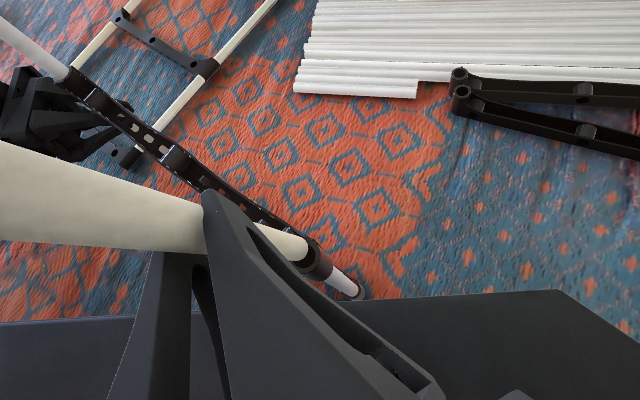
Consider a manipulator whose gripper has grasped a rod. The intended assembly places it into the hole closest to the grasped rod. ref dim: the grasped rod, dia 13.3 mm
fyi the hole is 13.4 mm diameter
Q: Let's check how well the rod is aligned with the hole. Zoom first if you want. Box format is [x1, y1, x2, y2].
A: [260, 200, 360, 300]
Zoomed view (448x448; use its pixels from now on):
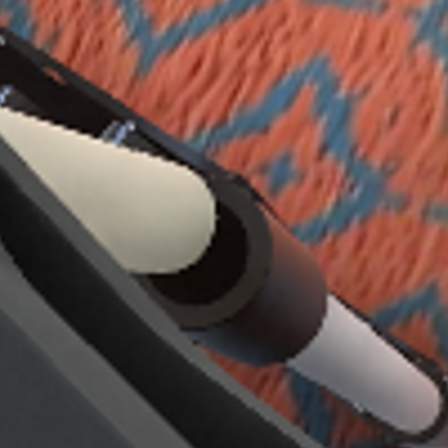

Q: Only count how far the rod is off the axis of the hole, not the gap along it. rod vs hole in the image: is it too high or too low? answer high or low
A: high

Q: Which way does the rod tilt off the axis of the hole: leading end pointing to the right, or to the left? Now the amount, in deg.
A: 1 deg left

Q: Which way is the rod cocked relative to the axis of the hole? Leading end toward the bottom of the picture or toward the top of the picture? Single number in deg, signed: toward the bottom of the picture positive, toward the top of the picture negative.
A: -10
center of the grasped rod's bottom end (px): (162, 217)
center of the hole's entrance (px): (196, 251)
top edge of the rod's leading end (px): (161, 162)
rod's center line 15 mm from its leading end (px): (125, 210)
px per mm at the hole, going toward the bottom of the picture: 8.0
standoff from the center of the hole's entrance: 5 mm
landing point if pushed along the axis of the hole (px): (174, 226)
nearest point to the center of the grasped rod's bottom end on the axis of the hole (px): (185, 243)
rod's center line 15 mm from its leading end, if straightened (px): (122, 188)
